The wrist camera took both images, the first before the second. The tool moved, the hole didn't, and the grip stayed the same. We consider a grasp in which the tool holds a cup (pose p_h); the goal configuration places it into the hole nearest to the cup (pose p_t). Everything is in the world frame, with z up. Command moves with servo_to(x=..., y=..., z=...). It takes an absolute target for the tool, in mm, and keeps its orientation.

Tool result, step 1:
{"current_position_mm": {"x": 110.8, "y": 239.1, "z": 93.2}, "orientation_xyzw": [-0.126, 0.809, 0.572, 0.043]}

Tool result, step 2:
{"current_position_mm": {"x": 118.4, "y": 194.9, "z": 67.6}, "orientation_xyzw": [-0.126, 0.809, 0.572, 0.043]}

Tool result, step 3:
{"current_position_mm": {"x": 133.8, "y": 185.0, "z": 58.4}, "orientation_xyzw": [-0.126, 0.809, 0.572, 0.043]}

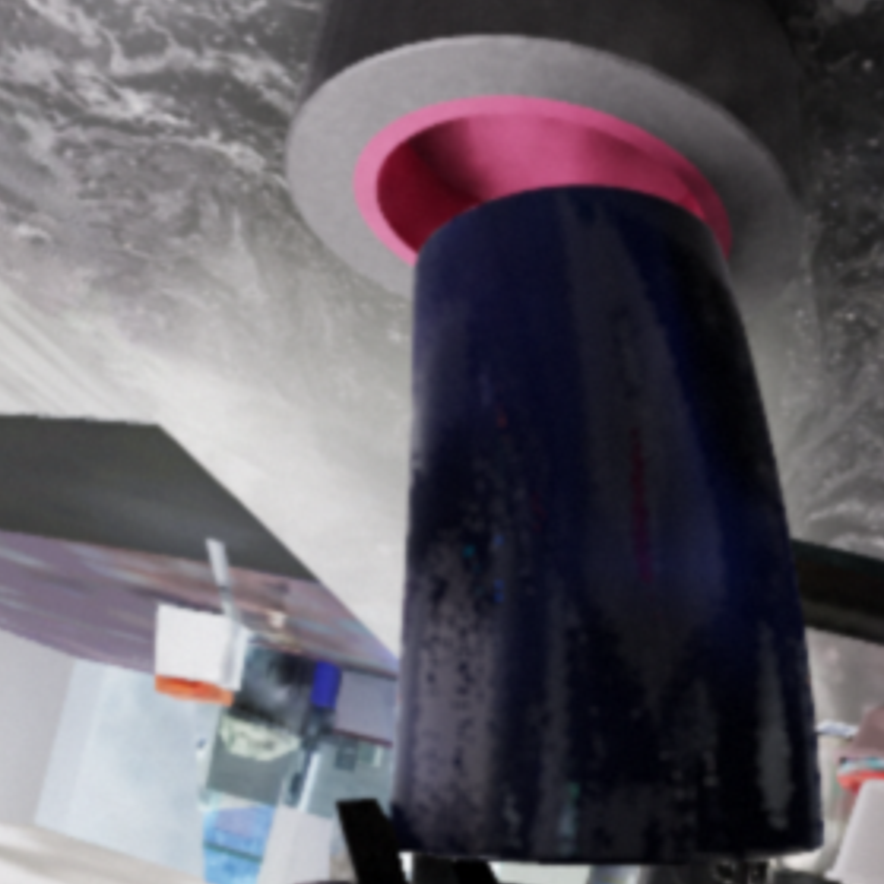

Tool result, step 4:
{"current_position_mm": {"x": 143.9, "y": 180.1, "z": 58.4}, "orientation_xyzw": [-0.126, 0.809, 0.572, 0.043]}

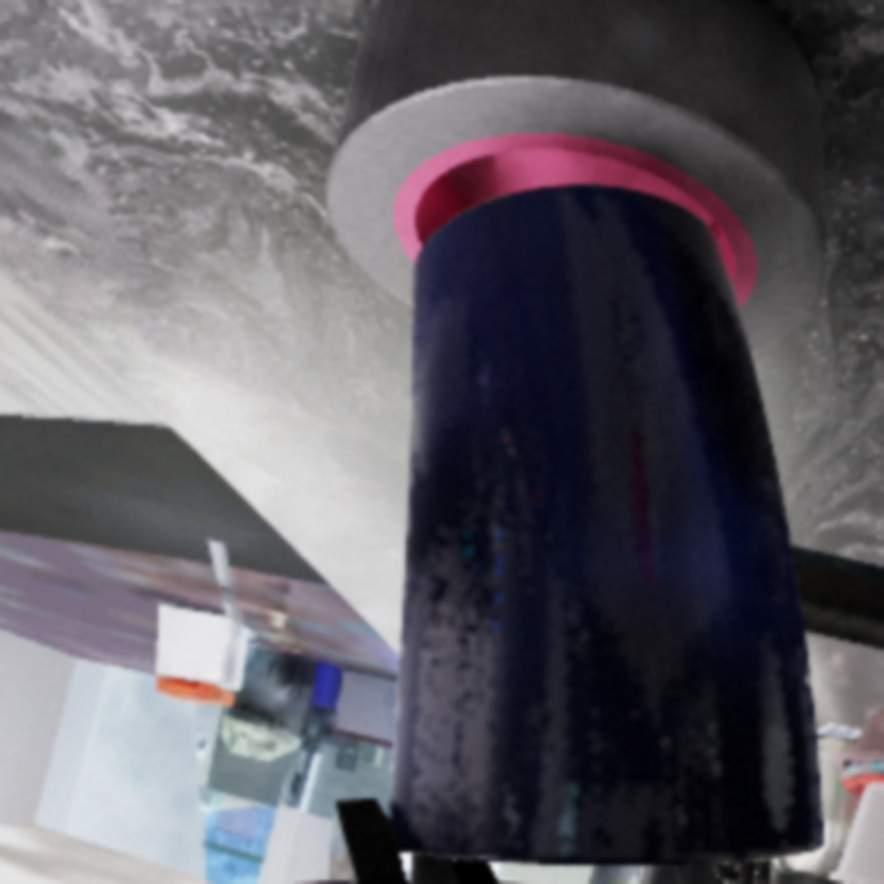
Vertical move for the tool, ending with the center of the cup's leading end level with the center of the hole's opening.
servo_to(x=143.9, y=180.1, z=48.5)

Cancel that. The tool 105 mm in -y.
servo_to(x=143.9, y=75.1, z=58.4)

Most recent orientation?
[-0.126, 0.809, 0.572, 0.043]
